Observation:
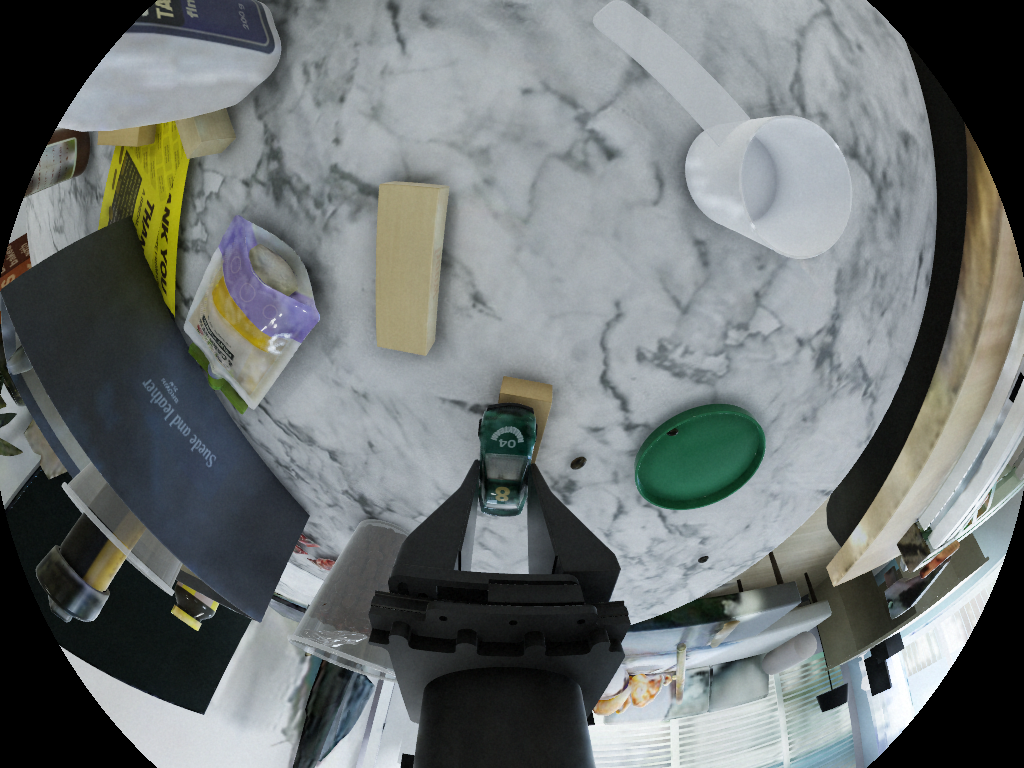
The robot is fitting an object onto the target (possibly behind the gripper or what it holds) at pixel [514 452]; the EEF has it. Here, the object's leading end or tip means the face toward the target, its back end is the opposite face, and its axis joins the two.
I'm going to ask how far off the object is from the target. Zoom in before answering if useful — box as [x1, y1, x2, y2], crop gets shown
[400, 350, 610, 560]
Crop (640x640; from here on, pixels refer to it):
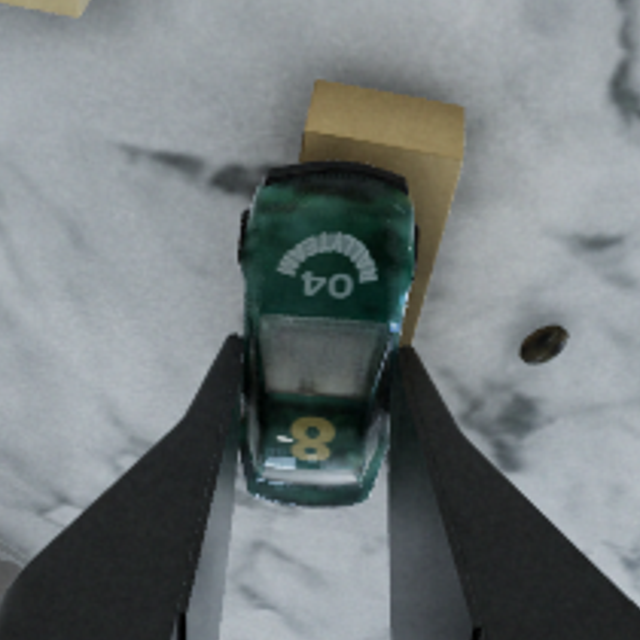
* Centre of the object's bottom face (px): [320, 308]
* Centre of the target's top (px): [347, 311]
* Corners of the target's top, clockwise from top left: [301, 127], [467, 157], [382, 450], [254, 427]
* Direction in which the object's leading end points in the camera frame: [-0.01, -0.54, 0.84]
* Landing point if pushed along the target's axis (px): [323, 294]
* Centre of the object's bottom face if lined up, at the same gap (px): [345, 326]

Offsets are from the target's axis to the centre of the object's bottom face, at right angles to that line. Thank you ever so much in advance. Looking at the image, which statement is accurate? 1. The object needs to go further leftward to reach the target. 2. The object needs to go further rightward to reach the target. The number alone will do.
2

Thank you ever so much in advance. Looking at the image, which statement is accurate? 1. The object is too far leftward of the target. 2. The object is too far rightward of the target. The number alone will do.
1

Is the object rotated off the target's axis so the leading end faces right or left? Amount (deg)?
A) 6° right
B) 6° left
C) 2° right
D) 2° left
B

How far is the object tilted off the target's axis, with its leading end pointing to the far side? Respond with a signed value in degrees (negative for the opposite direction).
+3

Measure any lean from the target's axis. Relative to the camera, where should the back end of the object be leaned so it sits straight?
Away from the camera

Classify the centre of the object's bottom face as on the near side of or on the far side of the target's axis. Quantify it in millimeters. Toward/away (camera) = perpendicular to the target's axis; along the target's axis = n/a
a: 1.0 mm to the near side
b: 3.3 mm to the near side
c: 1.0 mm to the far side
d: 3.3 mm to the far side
b

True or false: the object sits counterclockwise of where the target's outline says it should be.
True.

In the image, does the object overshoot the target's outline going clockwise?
No.
